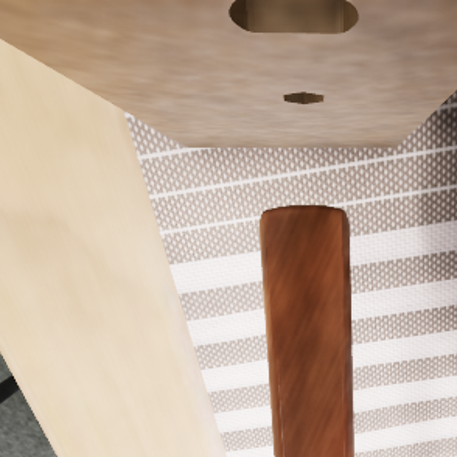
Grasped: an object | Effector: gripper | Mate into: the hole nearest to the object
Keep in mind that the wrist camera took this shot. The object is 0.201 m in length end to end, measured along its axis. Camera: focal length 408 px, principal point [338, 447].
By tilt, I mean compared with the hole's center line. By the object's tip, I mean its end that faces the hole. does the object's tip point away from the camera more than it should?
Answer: yes
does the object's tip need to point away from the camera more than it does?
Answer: no
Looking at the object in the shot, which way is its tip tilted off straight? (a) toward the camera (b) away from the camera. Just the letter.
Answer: b
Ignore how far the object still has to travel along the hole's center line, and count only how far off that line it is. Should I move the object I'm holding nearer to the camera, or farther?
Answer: I should move it nearer.
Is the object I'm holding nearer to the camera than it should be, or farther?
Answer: It's farther than it should be.
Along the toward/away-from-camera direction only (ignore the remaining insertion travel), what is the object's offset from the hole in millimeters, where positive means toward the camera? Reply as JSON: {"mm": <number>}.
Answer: {"mm": -8.7}
